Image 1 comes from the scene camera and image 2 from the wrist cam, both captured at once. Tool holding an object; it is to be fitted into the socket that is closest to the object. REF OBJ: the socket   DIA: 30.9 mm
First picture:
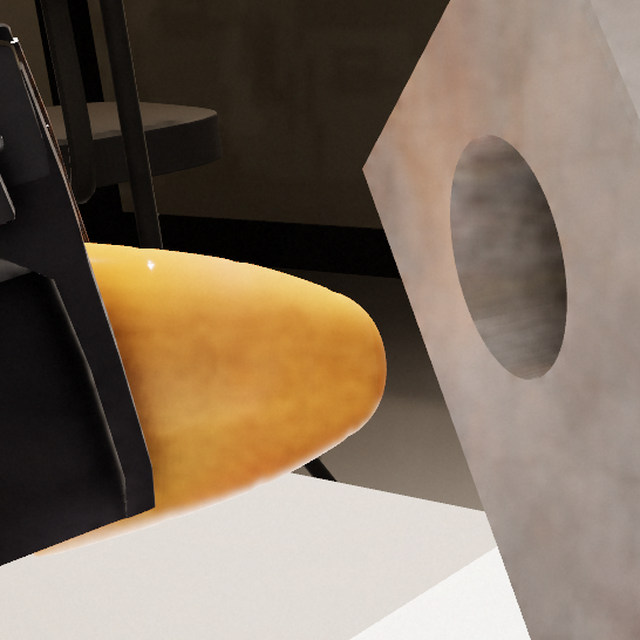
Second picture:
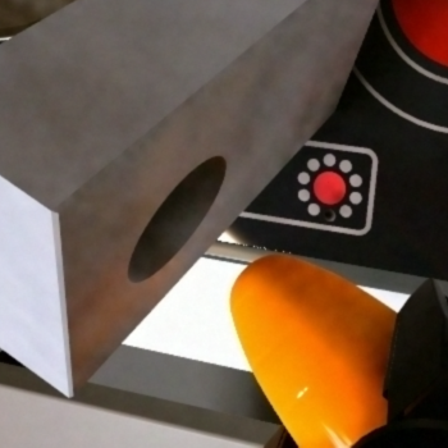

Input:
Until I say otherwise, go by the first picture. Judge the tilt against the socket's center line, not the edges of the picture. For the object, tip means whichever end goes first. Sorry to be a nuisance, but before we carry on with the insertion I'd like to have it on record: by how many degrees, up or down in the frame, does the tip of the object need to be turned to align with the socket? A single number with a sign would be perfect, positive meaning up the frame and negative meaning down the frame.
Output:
+6.9°
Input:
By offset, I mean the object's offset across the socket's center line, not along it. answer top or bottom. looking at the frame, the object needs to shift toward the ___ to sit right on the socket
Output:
top
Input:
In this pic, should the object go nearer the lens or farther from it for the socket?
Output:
Nearer
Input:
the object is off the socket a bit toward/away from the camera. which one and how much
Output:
away, 9.6 mm
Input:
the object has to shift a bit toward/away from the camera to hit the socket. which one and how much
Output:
toward, 9.6 mm
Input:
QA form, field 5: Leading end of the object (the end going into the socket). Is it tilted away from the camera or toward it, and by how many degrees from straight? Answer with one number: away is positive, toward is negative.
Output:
-8.6°
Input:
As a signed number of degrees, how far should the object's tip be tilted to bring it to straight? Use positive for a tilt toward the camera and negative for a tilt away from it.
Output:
-8.6°
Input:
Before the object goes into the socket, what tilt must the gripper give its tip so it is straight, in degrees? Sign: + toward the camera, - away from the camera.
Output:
-8.6°
